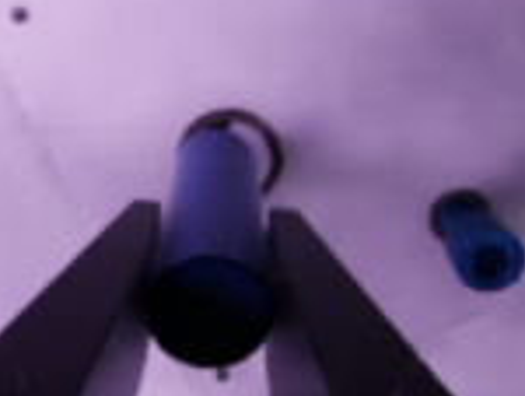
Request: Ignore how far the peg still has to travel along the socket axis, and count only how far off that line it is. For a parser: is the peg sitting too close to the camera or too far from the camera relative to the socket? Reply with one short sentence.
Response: It is too close to the camera.
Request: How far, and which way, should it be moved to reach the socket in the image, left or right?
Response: 2.4 mm right
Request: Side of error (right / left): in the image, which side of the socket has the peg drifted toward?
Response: Left
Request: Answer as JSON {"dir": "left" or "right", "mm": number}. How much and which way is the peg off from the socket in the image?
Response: {"dir": "left", "mm": 2.4}
